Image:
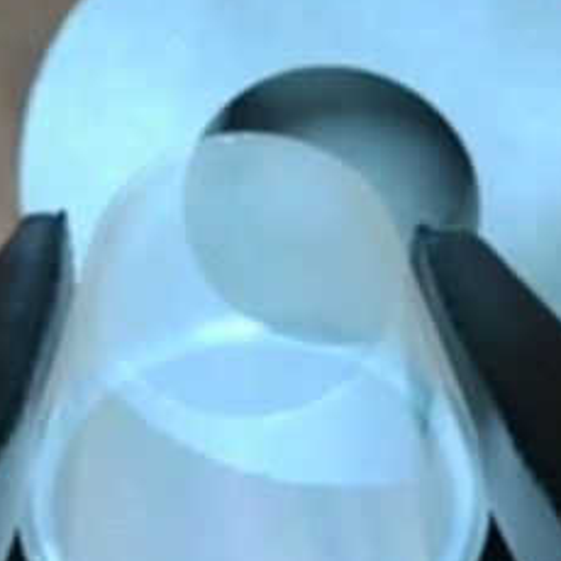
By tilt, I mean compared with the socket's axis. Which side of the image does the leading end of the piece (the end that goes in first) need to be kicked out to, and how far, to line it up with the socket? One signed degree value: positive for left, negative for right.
-9°

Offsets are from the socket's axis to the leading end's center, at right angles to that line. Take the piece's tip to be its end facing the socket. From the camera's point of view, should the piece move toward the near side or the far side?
Toward the near side.

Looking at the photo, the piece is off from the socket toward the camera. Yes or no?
No

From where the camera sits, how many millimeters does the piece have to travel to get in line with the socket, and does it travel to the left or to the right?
5.3 mm, to the right

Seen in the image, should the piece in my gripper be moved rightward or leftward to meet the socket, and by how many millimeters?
Rightward, 5.3 mm

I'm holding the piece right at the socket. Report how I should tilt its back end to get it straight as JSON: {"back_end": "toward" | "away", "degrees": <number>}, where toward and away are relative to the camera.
{"back_end": "away", "degrees": 4}

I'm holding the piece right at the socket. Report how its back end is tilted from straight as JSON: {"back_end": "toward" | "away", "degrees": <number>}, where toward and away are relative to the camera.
{"back_end": "toward", "degrees": 4}

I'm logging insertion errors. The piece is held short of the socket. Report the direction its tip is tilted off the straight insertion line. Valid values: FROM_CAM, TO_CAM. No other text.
FROM_CAM
